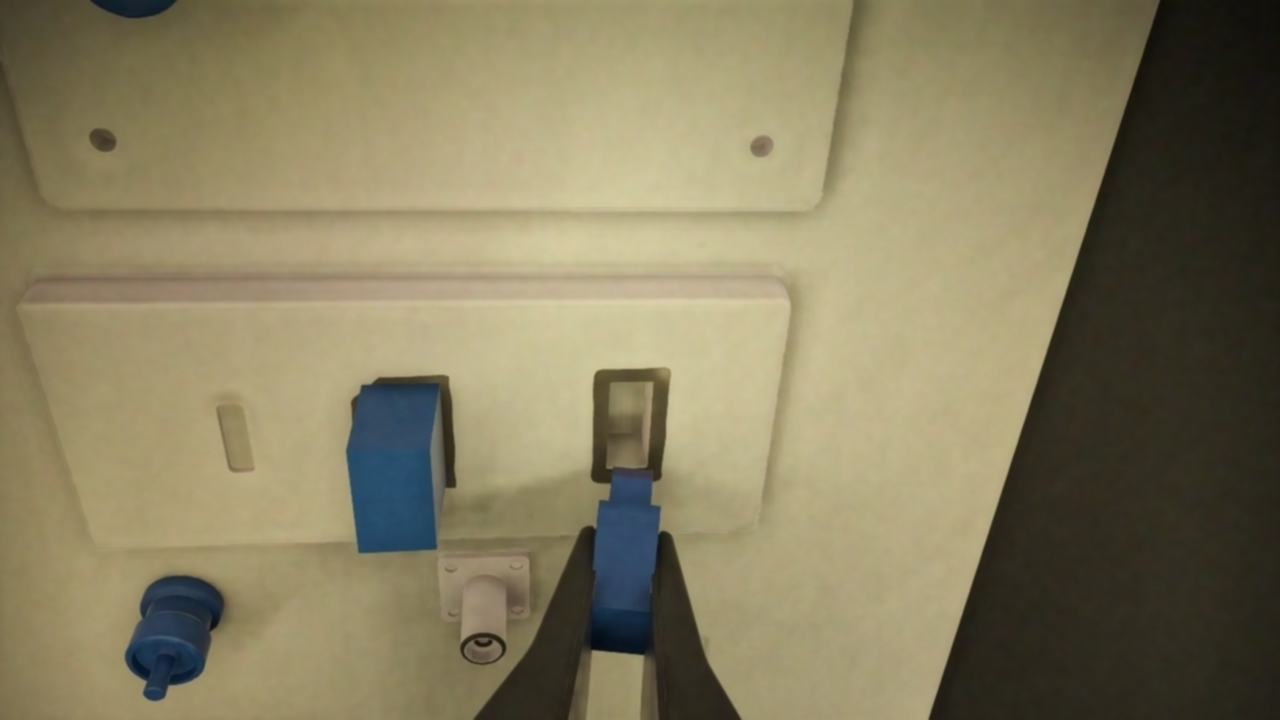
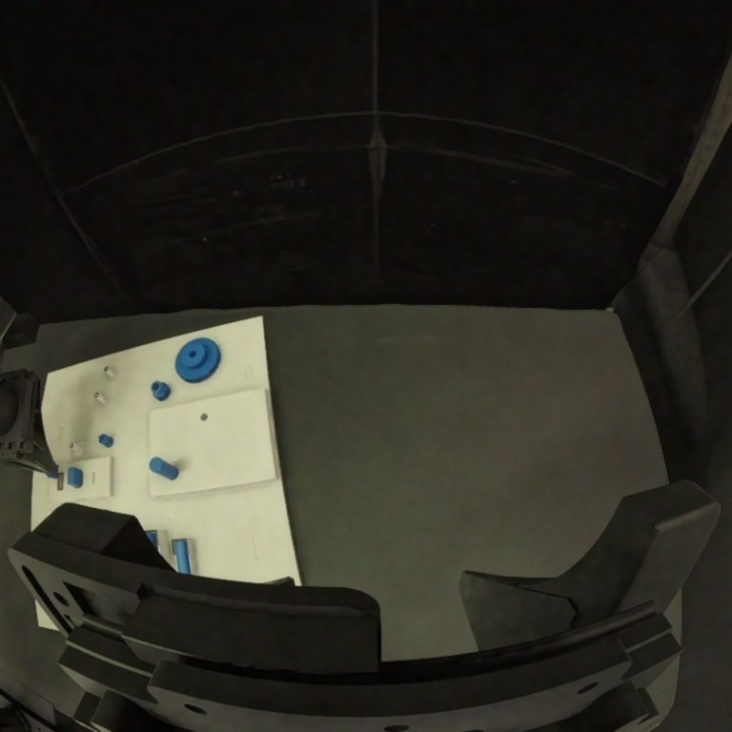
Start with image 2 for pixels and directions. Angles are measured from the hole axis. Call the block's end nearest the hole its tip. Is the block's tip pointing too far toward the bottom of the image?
Yes
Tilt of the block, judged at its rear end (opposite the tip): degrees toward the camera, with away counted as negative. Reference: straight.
8°
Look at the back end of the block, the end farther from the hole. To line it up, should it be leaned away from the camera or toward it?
Away
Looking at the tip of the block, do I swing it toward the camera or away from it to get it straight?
Toward
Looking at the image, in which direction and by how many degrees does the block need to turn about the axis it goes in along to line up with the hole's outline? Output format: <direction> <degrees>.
counterclockwise 2
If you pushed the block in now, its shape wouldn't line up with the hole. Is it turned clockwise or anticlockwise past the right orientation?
It's turned clockwise past it.
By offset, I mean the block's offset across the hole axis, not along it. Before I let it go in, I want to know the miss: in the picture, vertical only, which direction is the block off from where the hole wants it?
Up
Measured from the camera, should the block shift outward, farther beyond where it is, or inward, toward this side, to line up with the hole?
Inward
